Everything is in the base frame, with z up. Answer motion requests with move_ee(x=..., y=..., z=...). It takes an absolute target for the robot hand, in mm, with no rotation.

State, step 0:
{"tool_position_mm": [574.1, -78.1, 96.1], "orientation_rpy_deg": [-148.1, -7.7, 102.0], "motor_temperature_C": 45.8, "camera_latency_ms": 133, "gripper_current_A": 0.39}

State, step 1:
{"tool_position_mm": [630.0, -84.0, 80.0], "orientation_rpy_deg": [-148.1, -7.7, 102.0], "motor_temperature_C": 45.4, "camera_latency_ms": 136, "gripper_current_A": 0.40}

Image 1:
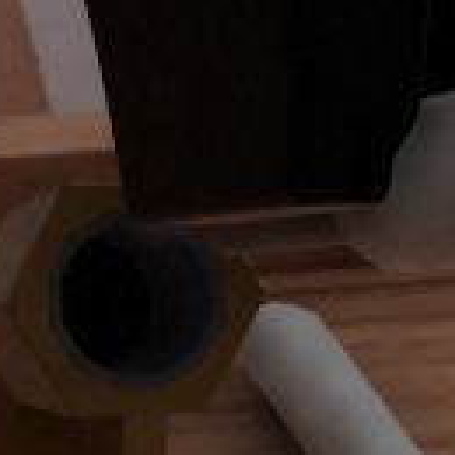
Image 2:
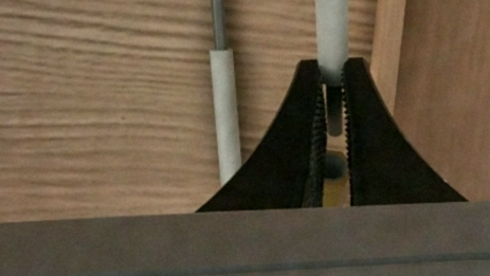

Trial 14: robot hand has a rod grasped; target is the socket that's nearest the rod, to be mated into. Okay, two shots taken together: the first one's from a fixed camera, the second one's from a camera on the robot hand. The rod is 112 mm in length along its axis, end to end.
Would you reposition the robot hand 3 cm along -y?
move_ee(x=630.0, y=-114.0, z=80.0)

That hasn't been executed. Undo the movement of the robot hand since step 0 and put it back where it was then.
move_ee(x=574.1, y=-78.1, z=96.1)
